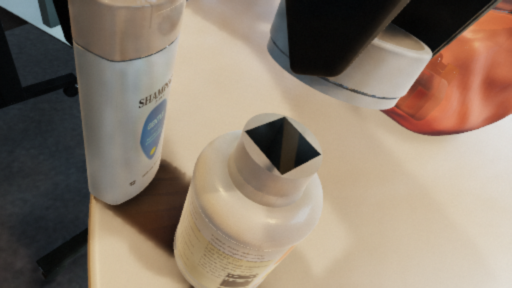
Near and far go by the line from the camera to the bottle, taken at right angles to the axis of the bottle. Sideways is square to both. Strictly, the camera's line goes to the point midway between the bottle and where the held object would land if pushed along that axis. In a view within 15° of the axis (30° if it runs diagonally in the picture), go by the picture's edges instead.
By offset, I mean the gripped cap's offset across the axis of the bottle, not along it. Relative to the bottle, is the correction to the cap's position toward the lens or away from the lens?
Away from the lens
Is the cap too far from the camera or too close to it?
Too close to the camera, by 2.5 mm.
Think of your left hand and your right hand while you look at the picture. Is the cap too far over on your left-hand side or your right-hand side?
It's too far over on the right-hand side.
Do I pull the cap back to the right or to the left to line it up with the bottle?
left
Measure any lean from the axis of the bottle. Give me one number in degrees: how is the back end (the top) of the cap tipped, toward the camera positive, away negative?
-10°
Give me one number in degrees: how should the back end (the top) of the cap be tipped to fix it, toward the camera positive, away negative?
+10°
